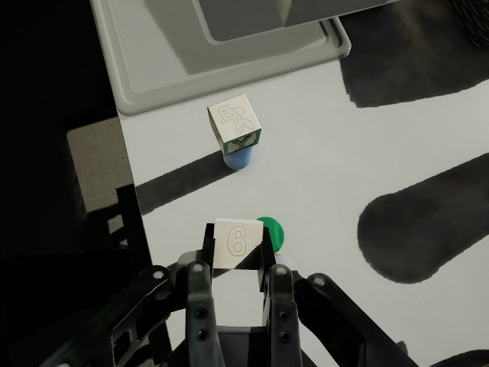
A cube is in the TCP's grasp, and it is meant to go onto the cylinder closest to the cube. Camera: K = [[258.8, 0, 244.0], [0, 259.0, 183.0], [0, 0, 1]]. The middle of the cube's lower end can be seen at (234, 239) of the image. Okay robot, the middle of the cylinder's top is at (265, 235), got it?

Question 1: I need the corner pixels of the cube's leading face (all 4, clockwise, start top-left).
(214, 218), (256, 219), (254, 260), (212, 259)

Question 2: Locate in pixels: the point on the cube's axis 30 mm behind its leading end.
(237, 245)

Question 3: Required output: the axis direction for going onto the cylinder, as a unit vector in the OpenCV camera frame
[-0.04, 0.23, 0.97]

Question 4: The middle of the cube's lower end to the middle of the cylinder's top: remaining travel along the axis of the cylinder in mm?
Hard to tell when looking along the axis: about 1 to 22 mm. A look from the side would settle it.

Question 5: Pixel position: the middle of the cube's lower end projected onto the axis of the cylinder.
(267, 235)

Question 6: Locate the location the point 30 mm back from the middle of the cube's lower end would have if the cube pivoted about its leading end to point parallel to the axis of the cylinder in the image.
(234, 238)

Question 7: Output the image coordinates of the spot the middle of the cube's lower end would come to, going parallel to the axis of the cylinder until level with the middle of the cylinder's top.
(234, 239)

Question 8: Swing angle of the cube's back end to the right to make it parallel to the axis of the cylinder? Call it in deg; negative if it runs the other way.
-3.4

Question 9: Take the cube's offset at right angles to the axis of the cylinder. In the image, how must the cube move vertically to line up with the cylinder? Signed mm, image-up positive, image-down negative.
+2.8 mm

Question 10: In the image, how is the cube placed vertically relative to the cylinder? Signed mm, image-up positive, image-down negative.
-2.8 mm

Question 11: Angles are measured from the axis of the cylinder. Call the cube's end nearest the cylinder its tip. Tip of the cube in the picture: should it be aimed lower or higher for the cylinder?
lower

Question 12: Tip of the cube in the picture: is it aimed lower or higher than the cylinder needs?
higher
